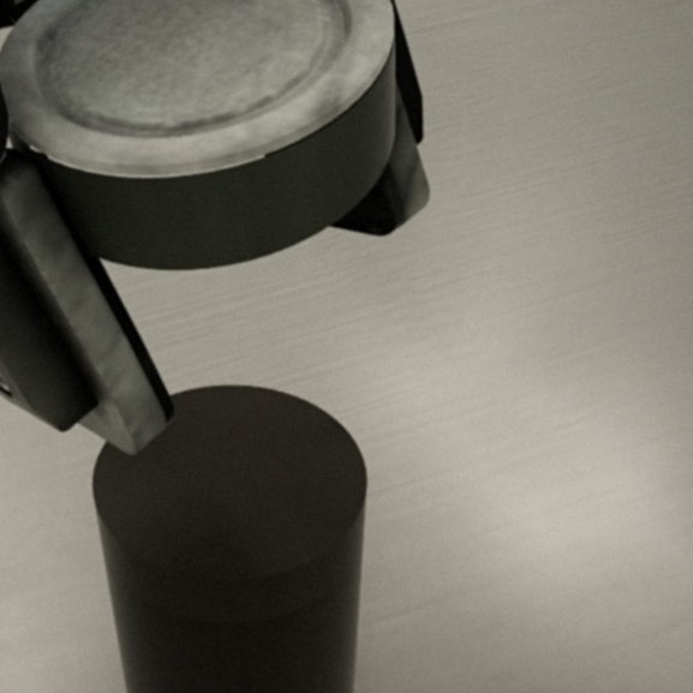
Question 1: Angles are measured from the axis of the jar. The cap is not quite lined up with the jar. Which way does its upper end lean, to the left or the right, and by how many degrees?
To the left, 5.0°

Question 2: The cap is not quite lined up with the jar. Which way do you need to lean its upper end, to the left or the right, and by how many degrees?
To the right, 5.0°

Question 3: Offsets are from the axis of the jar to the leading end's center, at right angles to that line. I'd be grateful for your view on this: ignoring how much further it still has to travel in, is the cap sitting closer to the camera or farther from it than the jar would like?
closer

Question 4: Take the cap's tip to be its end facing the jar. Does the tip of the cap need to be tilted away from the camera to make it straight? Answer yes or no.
no
